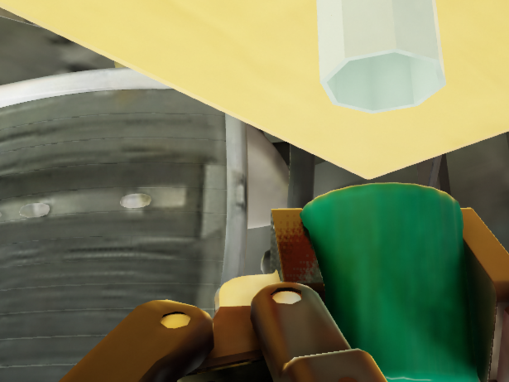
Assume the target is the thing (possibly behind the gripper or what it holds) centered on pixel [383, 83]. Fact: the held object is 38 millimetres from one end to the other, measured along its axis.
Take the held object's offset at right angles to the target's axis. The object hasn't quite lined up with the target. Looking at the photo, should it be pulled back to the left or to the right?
It should be pulled back to the right.

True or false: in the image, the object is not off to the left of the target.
False

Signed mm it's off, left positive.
3 mm

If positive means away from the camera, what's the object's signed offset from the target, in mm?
+2 mm
